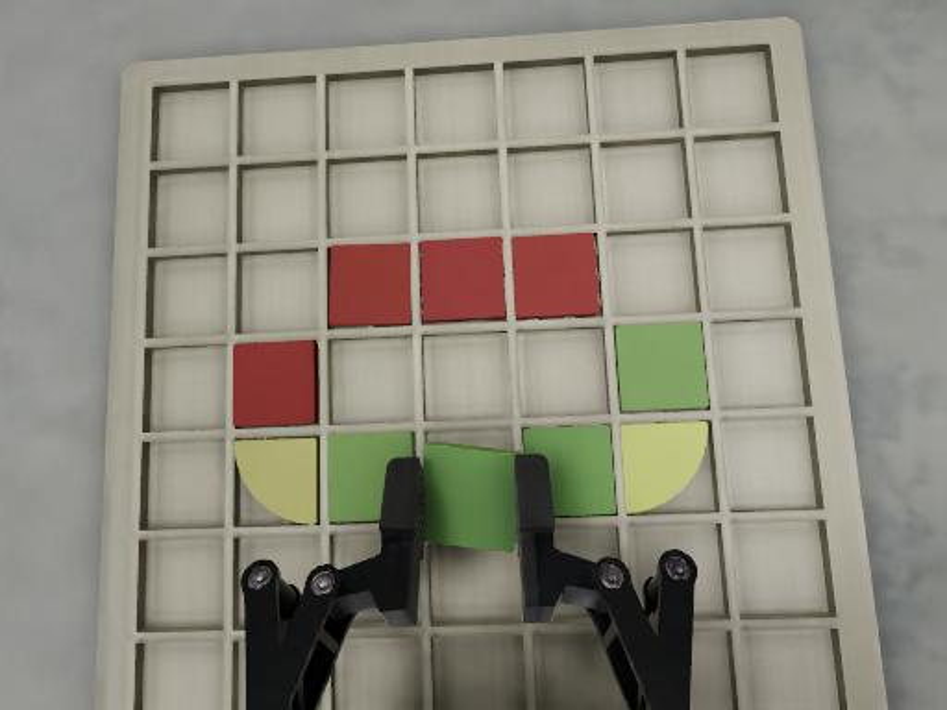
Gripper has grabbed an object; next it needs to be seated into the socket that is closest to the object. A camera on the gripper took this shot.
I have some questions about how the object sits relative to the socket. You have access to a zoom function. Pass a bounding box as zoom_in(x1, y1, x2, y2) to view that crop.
zoom_in(340, 360, 570, 590)
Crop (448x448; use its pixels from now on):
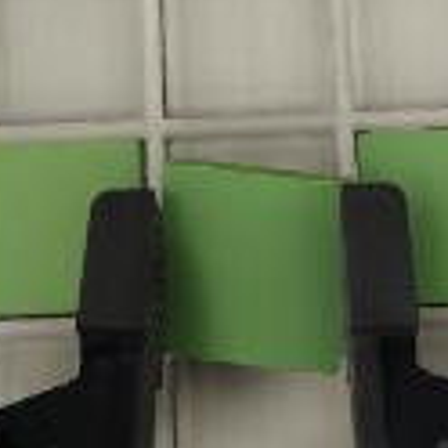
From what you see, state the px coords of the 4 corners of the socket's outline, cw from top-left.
[163, 137], [337, 130], [345, 310], [168, 316]
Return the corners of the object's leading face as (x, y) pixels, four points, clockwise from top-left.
[168, 156], [360, 178], [337, 364], [148, 341]
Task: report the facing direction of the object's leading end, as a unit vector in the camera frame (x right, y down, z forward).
[0.03, -0.09, 1.00]
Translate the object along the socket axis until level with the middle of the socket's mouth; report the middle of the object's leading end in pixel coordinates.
[259, 241]
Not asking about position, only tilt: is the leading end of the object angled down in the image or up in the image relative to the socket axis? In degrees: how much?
Can't tell exactly from this view: somewhere between 22° up and 12° down. A closer look or another angle would help.
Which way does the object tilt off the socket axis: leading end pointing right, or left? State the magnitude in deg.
Can't tell exactly from this view: probably between 15° left and 20° right. I'd look again from closer, or from another side.
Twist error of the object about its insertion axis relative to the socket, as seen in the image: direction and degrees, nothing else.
clockwise 9°
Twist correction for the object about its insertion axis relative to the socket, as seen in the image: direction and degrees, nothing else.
counterclockwise 9°
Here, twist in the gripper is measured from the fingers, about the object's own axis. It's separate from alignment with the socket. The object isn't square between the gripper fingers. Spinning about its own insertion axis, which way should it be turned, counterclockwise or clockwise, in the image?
counterclockwise
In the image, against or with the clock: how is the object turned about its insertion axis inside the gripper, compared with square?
with the clock
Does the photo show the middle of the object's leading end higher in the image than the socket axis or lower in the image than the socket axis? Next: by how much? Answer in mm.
lower, 2.8 mm
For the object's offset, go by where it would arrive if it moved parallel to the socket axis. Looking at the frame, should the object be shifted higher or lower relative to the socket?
Higher
